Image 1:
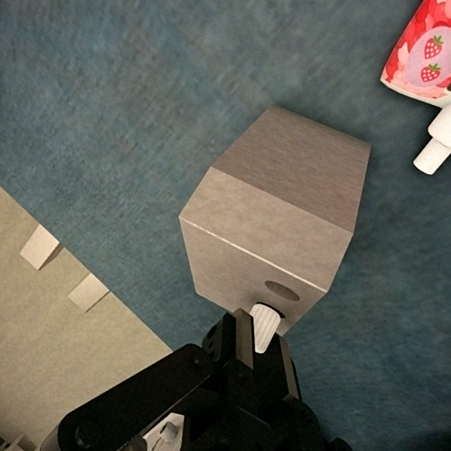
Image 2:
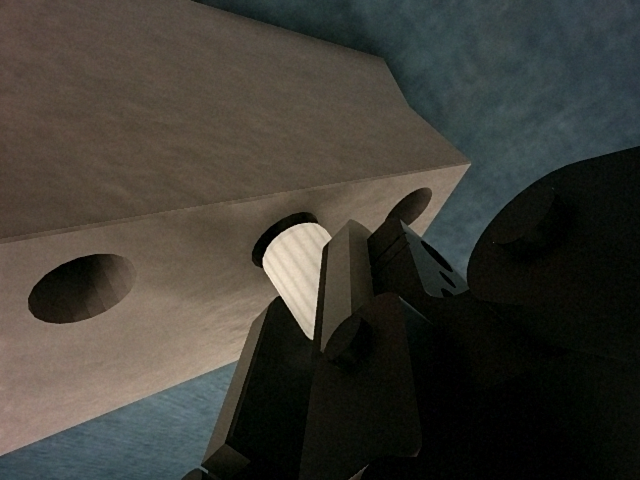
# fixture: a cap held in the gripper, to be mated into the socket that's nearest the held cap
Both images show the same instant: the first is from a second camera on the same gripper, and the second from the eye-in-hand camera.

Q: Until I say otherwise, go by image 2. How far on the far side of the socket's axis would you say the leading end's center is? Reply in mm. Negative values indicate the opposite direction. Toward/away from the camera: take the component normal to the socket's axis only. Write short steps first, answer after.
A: Image 2: leading end at (291, 244), socket at (285, 241)
Image 1: leading end at (268, 310), socket at (270, 310)
Let g be the gap along the axis, d the offset away from image 2's camera, and s the offset to the right in image 2
s ≈ 0.4 mm
In image 2 it looks 1.2 mm out along the axis: 0.87 g + 0.49 d = 1.2
In image 1 it looks -1.0 mm across the axis (right is positive): -0.76 d + 0.65 s = -1.0
Solving: g = 0.4 mm, d = 1.7 mm
So: 1.7
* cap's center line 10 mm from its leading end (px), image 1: (258, 329)
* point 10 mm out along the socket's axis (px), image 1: (261, 329)
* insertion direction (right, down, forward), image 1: [0.47, -0.81, 0.36]
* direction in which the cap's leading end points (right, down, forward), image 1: [0.49, -0.78, 0.39]
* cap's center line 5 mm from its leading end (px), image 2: (304, 263)
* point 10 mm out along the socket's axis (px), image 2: (315, 280)
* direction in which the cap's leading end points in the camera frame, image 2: [-0.52, -0.71, 0.47]
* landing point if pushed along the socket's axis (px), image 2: (290, 243)
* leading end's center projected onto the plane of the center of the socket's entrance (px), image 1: (268, 309)
